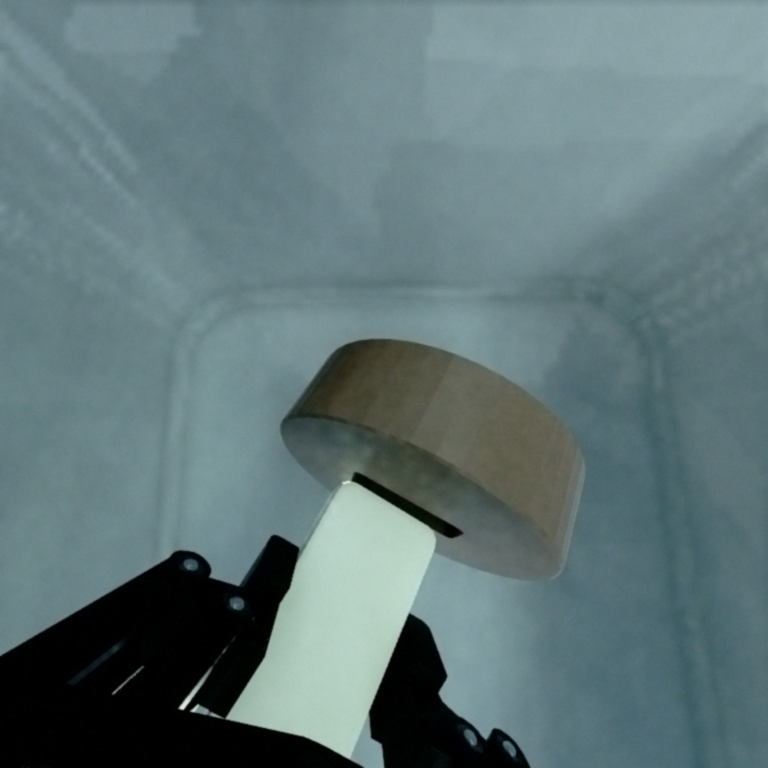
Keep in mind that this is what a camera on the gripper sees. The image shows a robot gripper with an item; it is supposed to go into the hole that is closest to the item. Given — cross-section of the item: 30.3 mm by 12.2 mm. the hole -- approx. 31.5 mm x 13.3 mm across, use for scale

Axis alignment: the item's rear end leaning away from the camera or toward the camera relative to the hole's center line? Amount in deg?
0.8° away
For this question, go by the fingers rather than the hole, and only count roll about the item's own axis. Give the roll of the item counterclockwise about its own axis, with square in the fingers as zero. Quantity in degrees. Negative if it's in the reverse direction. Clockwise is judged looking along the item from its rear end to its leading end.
3.2
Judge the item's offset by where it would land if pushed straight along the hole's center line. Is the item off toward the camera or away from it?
away
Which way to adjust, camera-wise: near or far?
Near.
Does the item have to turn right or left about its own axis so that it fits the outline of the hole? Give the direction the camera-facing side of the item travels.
left
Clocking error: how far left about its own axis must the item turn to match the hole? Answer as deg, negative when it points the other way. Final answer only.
8.2
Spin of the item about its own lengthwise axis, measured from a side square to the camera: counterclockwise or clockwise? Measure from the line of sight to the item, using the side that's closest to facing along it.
clockwise
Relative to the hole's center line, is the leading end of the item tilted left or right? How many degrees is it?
0.2° left
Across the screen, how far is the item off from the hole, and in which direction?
3.8 mm to the left
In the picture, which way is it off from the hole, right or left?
left
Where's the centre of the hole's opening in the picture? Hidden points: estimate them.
(404, 506)
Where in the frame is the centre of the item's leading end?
(388, 506)
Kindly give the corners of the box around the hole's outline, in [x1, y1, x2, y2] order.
[350, 469, 466, 539]
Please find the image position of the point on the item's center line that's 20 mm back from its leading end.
(352, 578)
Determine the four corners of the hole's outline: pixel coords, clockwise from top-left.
(354, 469), (466, 533), (450, 539), (350, 482)
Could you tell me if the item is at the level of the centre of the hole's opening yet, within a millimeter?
yes
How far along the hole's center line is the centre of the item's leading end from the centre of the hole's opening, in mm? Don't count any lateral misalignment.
0.8 mm
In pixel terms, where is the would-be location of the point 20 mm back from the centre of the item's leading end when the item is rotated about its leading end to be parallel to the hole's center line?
(352, 578)
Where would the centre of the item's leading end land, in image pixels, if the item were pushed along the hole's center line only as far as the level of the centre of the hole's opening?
(389, 503)
